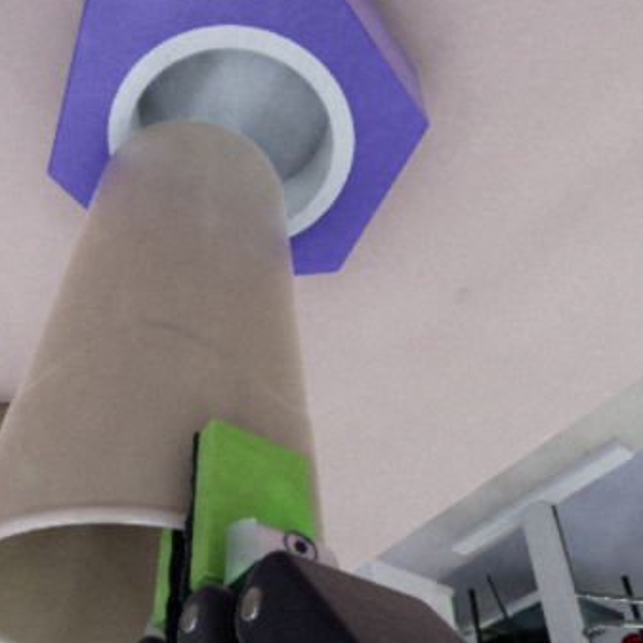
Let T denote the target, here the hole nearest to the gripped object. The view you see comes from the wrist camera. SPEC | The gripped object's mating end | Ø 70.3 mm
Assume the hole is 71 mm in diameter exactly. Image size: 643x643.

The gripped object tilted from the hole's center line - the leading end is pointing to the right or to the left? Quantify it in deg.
0°

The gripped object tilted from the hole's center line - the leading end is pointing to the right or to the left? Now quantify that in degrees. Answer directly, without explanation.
0°

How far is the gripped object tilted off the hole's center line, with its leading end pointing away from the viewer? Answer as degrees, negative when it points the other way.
-2

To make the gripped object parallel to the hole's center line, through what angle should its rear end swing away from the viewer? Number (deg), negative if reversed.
-2

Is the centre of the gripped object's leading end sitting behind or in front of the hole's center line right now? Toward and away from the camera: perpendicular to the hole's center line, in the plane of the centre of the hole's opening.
Behind
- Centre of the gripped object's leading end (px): [192, 200]
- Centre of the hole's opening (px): [230, 151]
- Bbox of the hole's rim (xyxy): [127, 48, 333, 234]
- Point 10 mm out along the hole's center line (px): [228, 166]
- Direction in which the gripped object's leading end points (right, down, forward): [0.05, -0.77, 0.64]
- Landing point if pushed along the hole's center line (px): [192, 198]
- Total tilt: 2°
